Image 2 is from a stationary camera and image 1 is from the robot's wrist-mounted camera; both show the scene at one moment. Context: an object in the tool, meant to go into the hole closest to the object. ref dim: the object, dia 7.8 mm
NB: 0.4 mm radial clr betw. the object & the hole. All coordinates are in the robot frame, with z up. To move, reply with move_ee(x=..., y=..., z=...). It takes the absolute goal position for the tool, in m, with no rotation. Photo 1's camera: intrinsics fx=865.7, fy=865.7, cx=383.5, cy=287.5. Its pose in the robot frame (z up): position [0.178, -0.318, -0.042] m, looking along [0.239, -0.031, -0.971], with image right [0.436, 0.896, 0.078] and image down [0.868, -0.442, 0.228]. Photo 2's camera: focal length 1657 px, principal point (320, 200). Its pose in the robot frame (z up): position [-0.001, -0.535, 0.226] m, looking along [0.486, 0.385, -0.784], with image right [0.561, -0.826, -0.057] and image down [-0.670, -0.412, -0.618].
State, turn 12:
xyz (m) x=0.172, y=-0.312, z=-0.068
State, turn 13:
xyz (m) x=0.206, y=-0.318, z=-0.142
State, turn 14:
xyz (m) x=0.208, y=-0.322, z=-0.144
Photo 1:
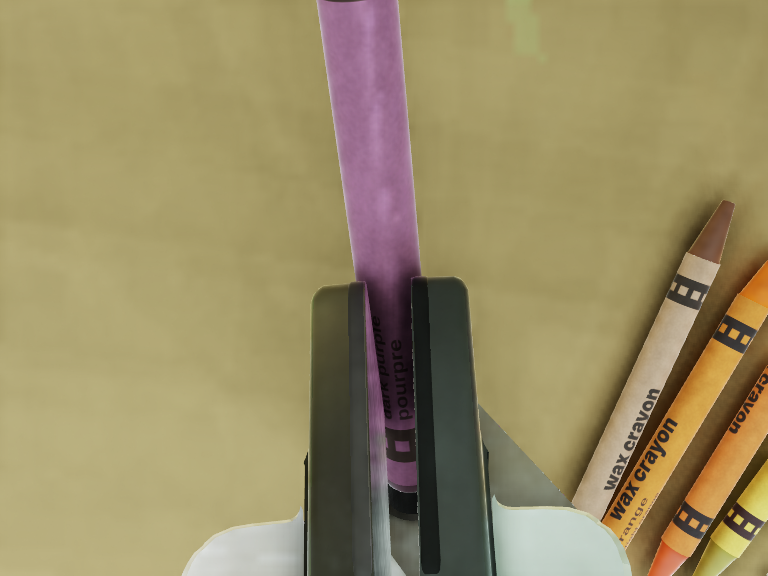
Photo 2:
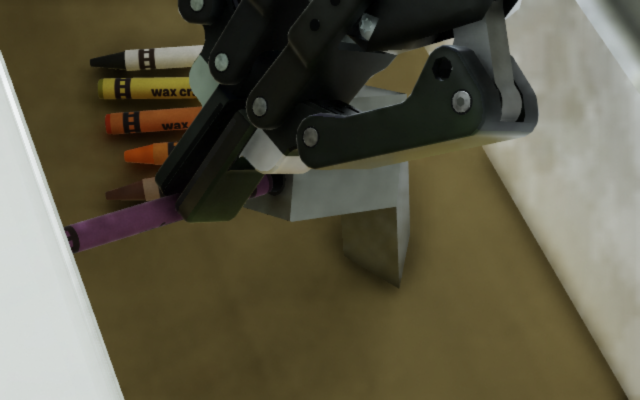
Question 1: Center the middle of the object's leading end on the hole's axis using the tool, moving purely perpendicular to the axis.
move_ee(x=0.208, y=-0.322, z=-0.144)
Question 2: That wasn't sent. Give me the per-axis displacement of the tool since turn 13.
x=0.002, y=-0.004, z=-0.002
